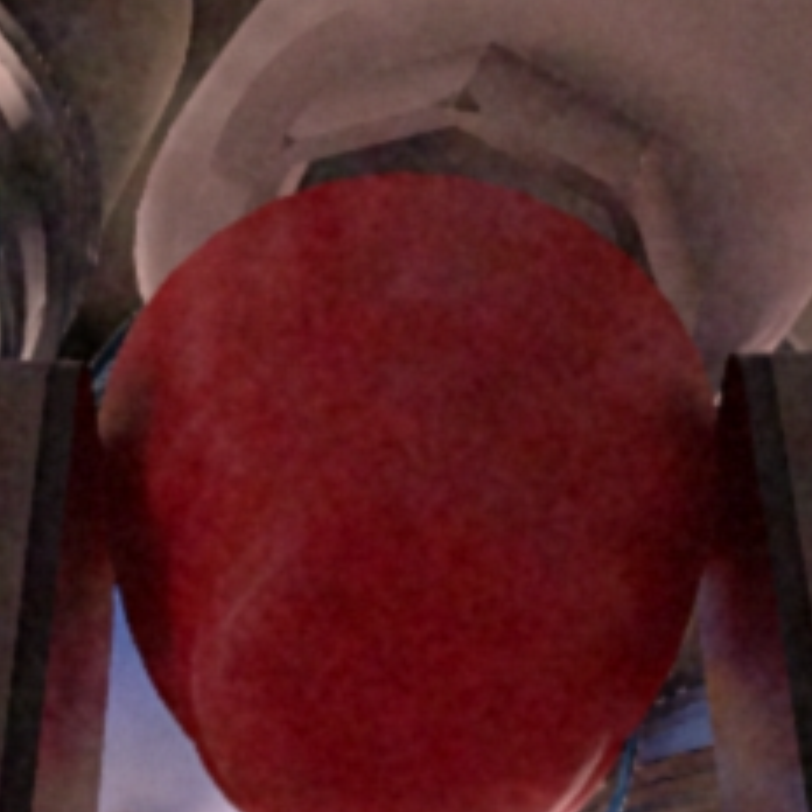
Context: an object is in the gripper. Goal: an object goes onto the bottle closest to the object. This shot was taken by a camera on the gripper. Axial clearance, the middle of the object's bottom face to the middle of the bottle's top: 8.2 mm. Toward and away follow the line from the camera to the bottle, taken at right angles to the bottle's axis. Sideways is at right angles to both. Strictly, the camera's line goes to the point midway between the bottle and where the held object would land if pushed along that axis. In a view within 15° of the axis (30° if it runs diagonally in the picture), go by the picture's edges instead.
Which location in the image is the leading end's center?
x=408, y=470
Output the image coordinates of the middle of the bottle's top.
x=434, y=332
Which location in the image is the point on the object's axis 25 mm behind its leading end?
x=408, y=672
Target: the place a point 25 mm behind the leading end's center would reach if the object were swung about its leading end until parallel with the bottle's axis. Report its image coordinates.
x=299, y=707
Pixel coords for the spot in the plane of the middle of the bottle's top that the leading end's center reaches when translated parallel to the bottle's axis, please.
x=437, y=407
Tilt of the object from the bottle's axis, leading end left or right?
Left
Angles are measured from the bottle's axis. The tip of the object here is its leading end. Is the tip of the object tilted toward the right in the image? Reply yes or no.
no
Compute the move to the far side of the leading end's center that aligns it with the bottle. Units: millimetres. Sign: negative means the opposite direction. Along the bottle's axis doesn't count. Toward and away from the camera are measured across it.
-4.4
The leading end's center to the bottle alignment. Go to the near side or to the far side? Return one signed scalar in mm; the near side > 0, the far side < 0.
4.4
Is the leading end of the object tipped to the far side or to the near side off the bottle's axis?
Far side
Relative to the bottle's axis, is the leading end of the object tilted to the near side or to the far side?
Far side
